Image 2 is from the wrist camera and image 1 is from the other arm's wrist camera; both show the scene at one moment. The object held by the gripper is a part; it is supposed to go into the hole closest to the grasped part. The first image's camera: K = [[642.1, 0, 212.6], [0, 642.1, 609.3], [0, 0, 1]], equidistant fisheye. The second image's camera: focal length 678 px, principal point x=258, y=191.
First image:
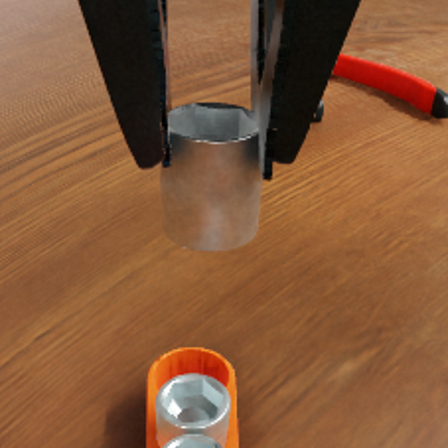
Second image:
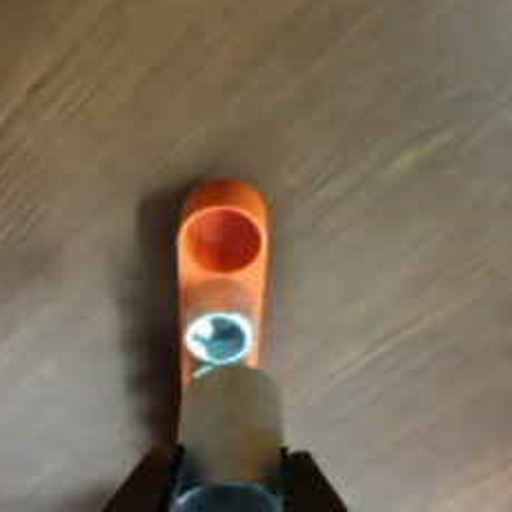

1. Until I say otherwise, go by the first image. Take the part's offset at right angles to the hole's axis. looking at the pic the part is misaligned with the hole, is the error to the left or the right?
to the right

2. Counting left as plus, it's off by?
-3.2 mm

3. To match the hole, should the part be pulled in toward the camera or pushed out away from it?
Pushed out

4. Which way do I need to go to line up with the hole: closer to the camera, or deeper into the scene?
Deeper into the scene.

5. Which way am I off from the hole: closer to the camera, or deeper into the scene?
Closer to the camera.
